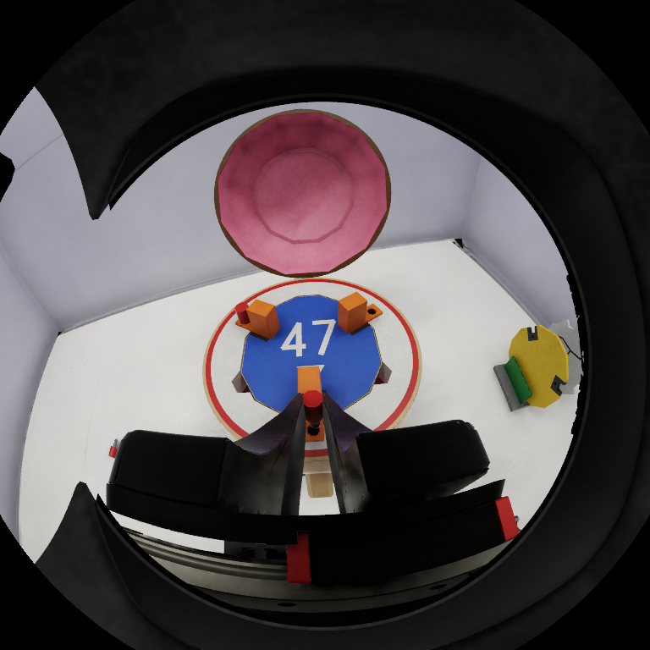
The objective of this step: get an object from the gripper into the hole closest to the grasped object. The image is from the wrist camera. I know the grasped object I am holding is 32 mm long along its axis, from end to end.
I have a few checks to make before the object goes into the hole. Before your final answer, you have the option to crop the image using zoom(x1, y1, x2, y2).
zoom(260, 370, 360, 470)
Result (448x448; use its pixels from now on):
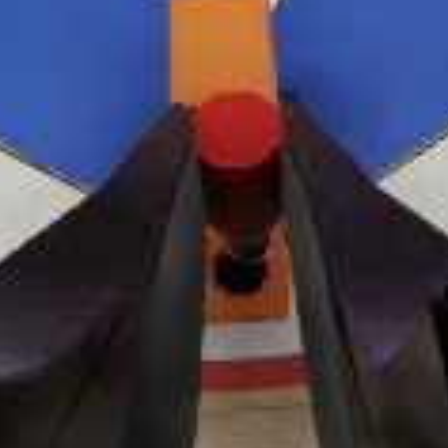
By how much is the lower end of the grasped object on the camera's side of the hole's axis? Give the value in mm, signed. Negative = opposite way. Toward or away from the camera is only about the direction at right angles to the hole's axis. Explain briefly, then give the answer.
Lower end at (252, 258), hole at (239, 267)
Gap along the axis ≈ 4.8 mm
Pushed straight in, it lands at (253, 269)
Its miss has a component of 4.4 px nearer to the camera
Scale that way ≈ 6.26 px/mm
Offset = 4.4 / 6.26 = 0.7 mm
Final answer: 0.7
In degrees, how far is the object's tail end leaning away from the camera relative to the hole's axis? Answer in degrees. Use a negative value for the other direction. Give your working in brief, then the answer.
If it were straight, the object would be seen about 20° from end-on
It's seen about 31° from end-on
Its tail end leans 31 - 20 = 11° further from the camera, so its lower end points nearer to the camera
Final answer: 11
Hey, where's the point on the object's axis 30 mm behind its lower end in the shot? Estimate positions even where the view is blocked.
(236, 134)
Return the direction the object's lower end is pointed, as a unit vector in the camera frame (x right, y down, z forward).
[0.04, 0.81, 0.59]
